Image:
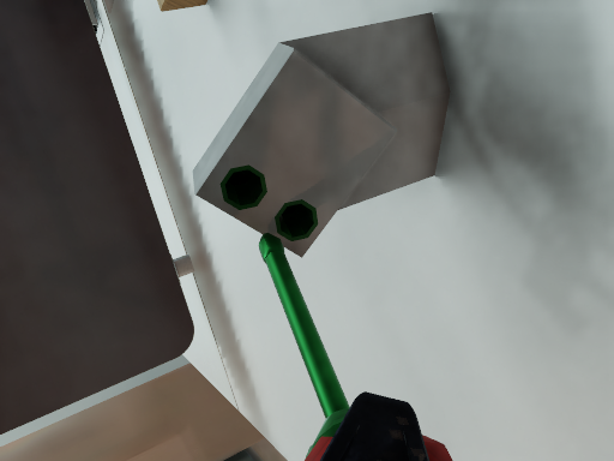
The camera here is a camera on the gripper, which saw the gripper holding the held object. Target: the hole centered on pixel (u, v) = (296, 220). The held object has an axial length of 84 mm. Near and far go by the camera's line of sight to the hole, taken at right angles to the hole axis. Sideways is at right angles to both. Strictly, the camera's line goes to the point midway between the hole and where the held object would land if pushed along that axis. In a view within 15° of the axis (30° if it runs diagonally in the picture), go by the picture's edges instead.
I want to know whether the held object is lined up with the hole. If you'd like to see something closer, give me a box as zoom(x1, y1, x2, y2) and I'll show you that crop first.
zoom(190, 150, 350, 310)
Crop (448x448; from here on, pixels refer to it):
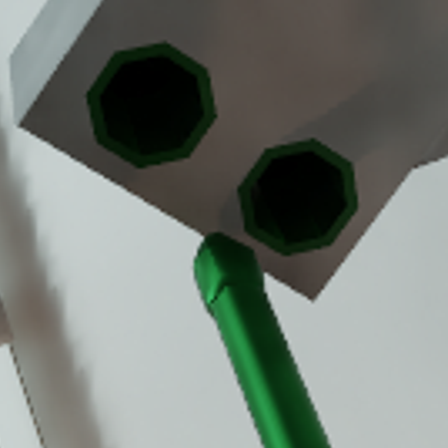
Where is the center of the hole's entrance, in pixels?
(298, 198)
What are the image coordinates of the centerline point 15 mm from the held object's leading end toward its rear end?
(258, 351)
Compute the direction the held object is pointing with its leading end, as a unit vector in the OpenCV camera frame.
[-0.32, -0.66, 0.68]
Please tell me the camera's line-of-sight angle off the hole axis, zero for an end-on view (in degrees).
24 deg
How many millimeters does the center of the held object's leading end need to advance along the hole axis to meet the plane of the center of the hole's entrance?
1.9 mm
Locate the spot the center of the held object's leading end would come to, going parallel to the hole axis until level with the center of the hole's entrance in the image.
(210, 233)
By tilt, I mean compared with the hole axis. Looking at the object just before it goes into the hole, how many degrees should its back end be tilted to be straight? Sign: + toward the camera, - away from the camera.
+22°
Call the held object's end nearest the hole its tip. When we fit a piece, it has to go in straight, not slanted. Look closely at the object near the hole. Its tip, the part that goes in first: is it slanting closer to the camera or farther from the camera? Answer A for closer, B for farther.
A
